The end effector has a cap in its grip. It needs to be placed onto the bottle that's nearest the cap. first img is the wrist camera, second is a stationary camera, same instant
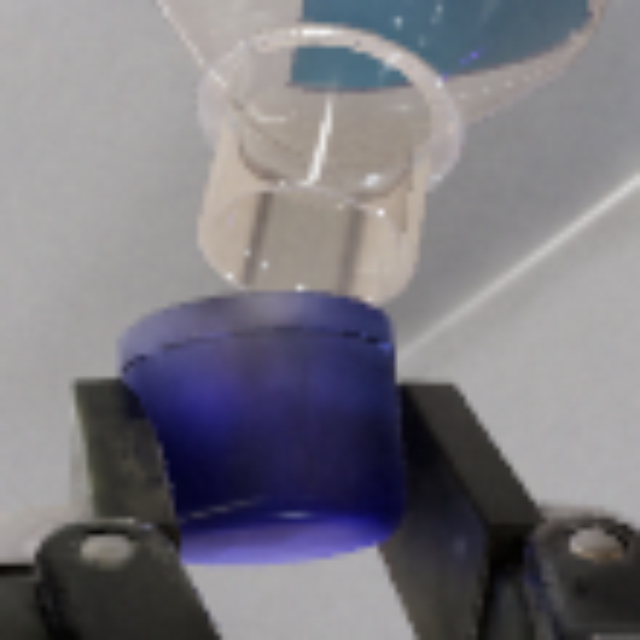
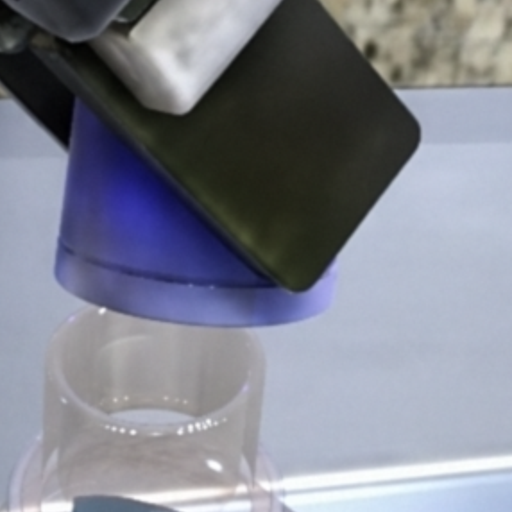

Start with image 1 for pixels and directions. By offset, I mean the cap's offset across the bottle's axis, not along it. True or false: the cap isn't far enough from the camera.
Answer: False
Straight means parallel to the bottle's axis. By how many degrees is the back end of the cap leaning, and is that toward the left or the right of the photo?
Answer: 15°, toward the right.
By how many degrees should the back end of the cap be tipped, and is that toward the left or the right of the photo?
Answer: 15°, toward the left.
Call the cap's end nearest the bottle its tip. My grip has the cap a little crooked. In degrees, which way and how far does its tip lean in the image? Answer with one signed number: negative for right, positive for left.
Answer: 15°
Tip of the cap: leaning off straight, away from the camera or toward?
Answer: Toward
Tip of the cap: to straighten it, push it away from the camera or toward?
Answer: Away
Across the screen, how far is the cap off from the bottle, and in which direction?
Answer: 3.7 mm to the left
